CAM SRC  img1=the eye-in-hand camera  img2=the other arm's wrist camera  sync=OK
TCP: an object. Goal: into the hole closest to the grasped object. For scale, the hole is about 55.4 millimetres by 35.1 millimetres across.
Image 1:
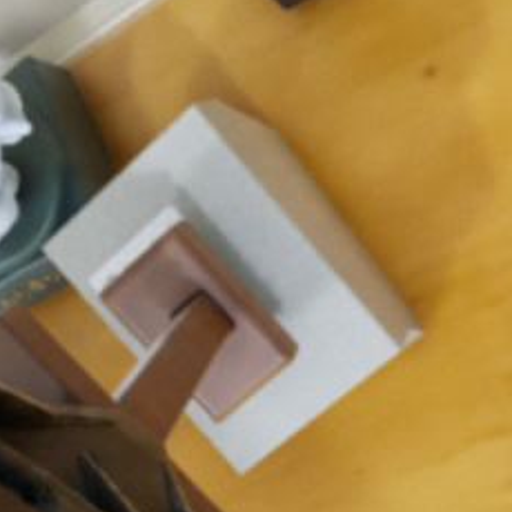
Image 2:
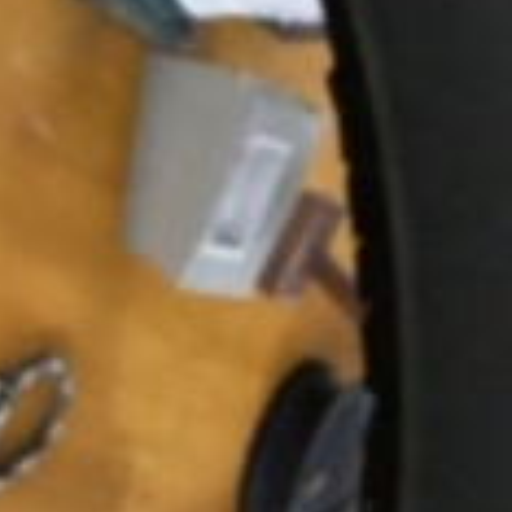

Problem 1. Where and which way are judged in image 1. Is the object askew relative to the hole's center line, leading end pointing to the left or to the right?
left

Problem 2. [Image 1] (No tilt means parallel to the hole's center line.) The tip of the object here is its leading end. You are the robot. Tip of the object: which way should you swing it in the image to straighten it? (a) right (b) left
a

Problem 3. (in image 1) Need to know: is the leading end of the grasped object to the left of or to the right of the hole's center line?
right

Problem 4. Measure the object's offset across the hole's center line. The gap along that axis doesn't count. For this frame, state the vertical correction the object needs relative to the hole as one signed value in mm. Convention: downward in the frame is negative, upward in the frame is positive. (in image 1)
-6.4 mm

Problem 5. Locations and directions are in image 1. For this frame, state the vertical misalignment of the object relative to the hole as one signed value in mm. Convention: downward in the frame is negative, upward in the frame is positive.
+6.4 mm

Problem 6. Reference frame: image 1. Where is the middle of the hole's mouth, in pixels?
(191, 315)

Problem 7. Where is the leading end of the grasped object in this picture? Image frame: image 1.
(204, 317)

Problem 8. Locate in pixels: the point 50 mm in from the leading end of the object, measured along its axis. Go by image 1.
(168, 361)

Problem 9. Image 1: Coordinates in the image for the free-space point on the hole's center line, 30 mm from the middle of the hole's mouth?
(163, 338)

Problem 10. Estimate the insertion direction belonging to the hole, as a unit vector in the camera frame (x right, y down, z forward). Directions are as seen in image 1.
[0.18, -0.29, 0.94]

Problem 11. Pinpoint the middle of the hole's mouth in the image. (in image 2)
(248, 198)

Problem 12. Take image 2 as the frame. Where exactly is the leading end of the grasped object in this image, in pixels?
(291, 237)

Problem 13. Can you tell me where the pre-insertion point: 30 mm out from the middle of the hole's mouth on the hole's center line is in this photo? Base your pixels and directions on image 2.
(287, 234)

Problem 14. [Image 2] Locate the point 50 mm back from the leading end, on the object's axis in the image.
(357, 306)

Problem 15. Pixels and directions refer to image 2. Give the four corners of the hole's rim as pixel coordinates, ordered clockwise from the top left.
(253, 143), (286, 152), (242, 251), (207, 246)

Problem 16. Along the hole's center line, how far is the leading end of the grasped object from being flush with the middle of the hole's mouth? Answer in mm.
25.8 mm

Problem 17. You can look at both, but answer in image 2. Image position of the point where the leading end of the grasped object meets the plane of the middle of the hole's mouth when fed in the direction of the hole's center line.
(258, 207)

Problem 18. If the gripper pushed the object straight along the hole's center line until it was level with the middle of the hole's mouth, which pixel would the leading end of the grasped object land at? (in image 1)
(225, 298)
